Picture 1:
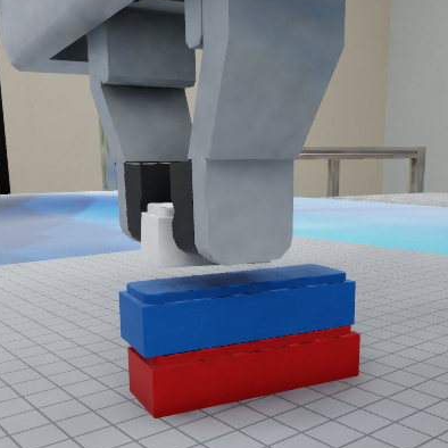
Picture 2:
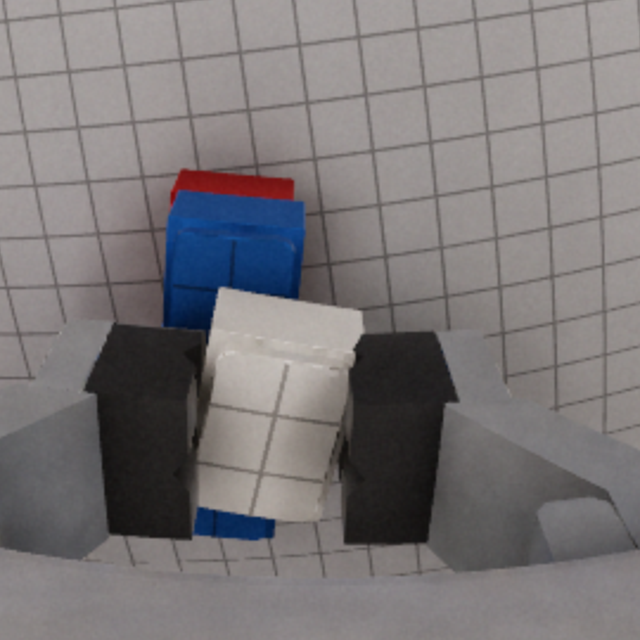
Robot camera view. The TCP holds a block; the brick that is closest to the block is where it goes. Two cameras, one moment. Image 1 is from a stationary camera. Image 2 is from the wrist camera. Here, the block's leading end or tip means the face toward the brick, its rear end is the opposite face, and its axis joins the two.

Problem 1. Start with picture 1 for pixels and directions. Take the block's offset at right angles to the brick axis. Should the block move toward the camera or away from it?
toward
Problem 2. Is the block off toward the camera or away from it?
away
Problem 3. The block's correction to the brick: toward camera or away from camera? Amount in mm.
Toward camera, 2.5 mm.
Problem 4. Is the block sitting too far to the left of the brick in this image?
Yes
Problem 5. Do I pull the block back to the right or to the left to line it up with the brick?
right
